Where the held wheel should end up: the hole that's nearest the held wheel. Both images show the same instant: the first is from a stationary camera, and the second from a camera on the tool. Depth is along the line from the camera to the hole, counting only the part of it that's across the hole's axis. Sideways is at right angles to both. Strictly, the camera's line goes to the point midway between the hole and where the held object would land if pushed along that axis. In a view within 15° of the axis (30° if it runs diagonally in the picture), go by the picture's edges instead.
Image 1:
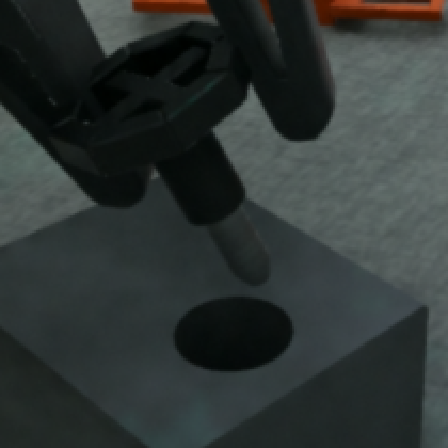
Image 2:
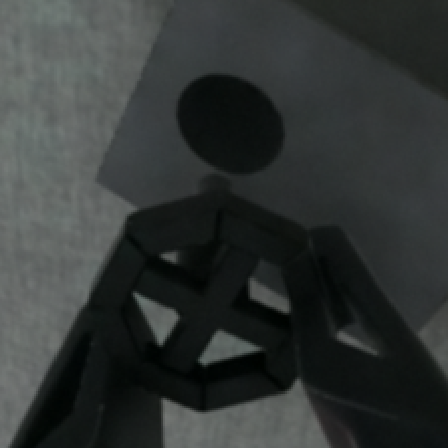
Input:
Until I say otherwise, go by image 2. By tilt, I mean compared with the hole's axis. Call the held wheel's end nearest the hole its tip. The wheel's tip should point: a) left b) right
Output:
b

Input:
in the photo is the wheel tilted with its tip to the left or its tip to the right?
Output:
left

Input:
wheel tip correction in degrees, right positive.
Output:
13

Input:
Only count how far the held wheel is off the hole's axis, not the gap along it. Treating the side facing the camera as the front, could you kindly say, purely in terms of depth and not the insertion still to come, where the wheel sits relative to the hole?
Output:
Behind it

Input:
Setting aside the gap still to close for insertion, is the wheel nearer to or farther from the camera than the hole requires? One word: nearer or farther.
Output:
farther

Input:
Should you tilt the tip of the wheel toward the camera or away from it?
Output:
toward

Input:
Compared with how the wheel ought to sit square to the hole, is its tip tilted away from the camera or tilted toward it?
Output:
Away from the camera

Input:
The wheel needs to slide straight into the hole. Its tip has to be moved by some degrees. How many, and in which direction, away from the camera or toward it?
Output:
20 degrees, toward the camera.
